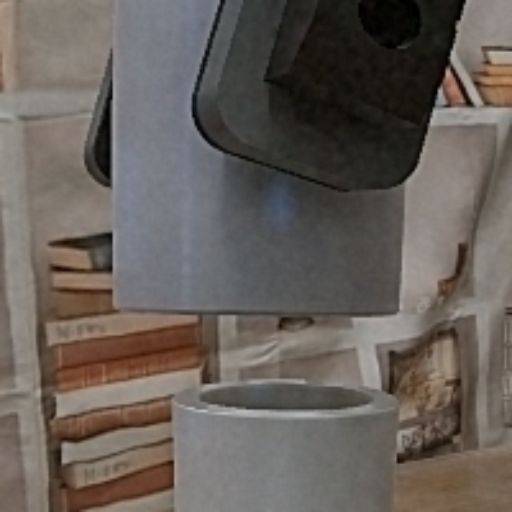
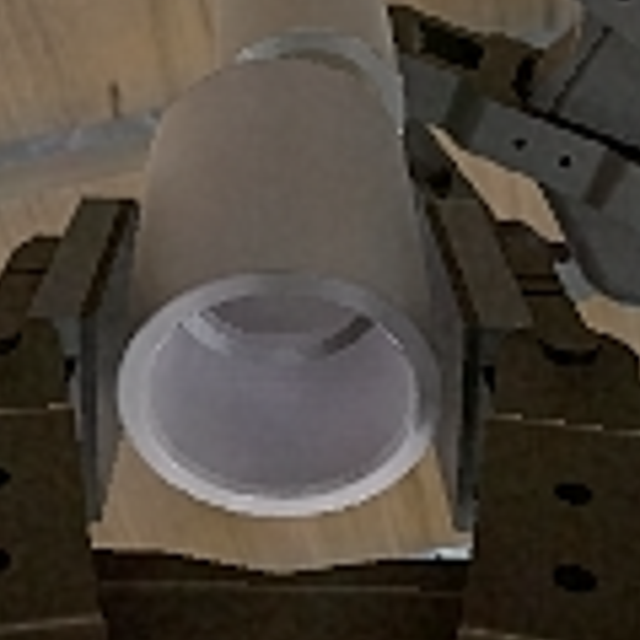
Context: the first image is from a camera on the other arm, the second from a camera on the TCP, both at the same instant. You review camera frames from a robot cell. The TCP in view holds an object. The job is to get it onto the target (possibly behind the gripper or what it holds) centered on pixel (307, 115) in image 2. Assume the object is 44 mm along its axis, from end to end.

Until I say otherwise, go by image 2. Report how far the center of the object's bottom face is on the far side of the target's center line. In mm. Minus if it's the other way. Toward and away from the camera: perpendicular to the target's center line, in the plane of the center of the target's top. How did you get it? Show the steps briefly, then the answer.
Image 2: leading end at (276, 168), target at (307, 115)
Image 1: leading end at (256, 308), target at (285, 394)
Let g be the gap along the axis, d the offset away from image 2's camera, and s the offset to the right in image 2
s ≈ -4.5 mm
In image 2 it looks 6.6 mm out along the axis: 0.54 g + 0.84 d + 0.02 s = 6.6
In image 1 it looks 10.6 mm out along the axis: 0.99 g - 0.08 d - 0.14 s = 10.6
Solving: g = 10.2 mm, d = 1.4 mm
=> 1.4

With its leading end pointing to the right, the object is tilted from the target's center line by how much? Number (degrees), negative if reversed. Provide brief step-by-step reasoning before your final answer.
Leading end at (276, 168)
30 mm back along its center line: (278, 315)
If it were straight, that would be at (281, 321)
The difference has a component of 2.8 px to the left
At about 8.91 px/mm, that's 2.8 / 8.91 = 0.3 mm
Its back end leans asin(0.3 / 30) = 1° that way, so its leading end points to the right
=> 1

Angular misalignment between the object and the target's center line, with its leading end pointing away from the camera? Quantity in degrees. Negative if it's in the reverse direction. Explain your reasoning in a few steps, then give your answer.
If it were straight, the object would be seen about 35° from end-on
It's seen about 33° from end-on
Its back end leans 35 - 33 = 2° nearer to the camera, so its leading end points further from the camera
=> 2

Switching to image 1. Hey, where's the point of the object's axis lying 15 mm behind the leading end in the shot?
(258, 186)

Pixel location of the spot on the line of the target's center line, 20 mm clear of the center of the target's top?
(285, 228)

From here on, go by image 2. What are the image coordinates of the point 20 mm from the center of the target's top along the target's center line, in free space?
(313, 202)

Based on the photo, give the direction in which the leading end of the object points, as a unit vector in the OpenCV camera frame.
[0.05, -0.49, 0.87]

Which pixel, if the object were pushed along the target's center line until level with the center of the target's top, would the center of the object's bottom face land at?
(275, 126)

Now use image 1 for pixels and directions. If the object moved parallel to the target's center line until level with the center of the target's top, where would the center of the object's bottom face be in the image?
(256, 390)
